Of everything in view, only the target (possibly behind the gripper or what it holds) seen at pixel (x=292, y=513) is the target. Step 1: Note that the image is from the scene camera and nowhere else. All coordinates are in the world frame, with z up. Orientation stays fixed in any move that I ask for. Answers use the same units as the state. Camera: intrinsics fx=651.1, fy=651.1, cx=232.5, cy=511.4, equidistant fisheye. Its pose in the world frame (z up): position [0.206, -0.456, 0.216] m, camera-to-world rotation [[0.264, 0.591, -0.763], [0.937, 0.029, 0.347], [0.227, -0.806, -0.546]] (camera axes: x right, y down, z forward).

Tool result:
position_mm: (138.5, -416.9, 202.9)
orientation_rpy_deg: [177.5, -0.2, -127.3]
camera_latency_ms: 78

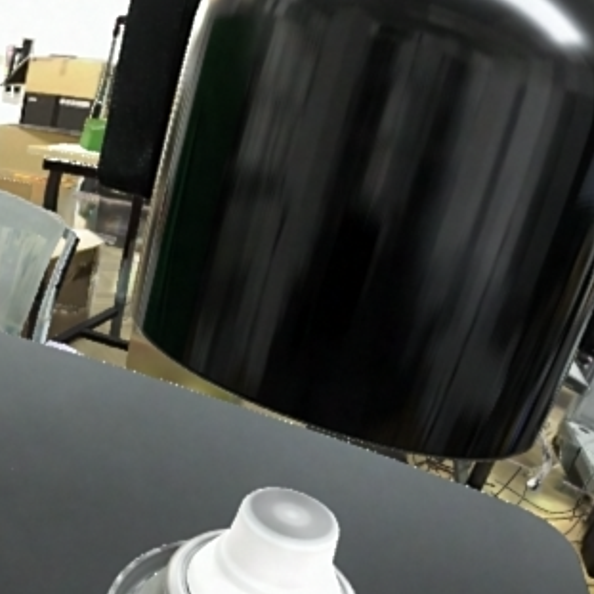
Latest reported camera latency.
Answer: 78 ms
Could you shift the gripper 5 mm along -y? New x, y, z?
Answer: (138.5, -421.9, 202.9)
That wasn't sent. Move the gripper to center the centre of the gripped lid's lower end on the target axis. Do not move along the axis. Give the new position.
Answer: (136.4, -414.9, 202.9)
